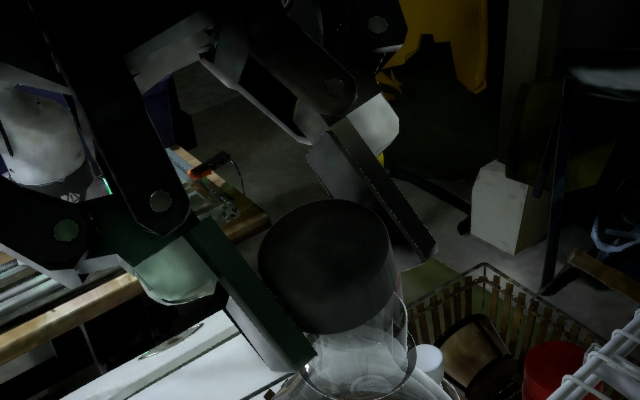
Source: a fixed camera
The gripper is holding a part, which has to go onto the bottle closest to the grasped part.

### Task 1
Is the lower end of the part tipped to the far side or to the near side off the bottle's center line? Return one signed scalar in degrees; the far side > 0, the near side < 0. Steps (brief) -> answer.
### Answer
Lower end at (332, 280)
10 mm back along its center line: (323, 252)
If it were straight, that would be at (329, 246)
The difference has a component of 5.0 px to the near side
At about 2.77 px/mm, that's 5.0 / 2.77 = 1.8 mm
Its top leans asin(1.8 / 10) = 10° that way, so its lower end points to the far side
Answer: 10

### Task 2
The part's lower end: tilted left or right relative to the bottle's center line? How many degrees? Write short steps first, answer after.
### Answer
Lower end at (332, 280)
10 mm back along its center line: (323, 252)
If it were straight, that would be at (329, 246)
The difference has a component of 6.3 px left
At about 4.48 px/mm, that's 6.3 / 4.48 = 1.4 mm
Its top leans asin(1.4 / 10) = 8° that way, so its lower end points right
Answer: Right, 8°

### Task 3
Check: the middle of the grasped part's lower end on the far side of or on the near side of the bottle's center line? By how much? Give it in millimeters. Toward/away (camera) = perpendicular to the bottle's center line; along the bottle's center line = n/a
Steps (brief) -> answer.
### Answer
Lower end at (332, 280), bottle at (353, 311)
Gap along the axis ≈ 6.5 mm
Pushed straight on, it lands at (334, 300)
Its miss has a component of 12.0 px to the far side
Scale that way ≈ 2.93 px/mm
Offset = 12.0 / 2.93 = 4.1 mm
Answer: Far side, 4.1 mm
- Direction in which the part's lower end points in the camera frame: [0.21, 0.69, 0.69]
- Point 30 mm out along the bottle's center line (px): (345, 205)
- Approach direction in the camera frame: [0.08, 0.83, 0.56]
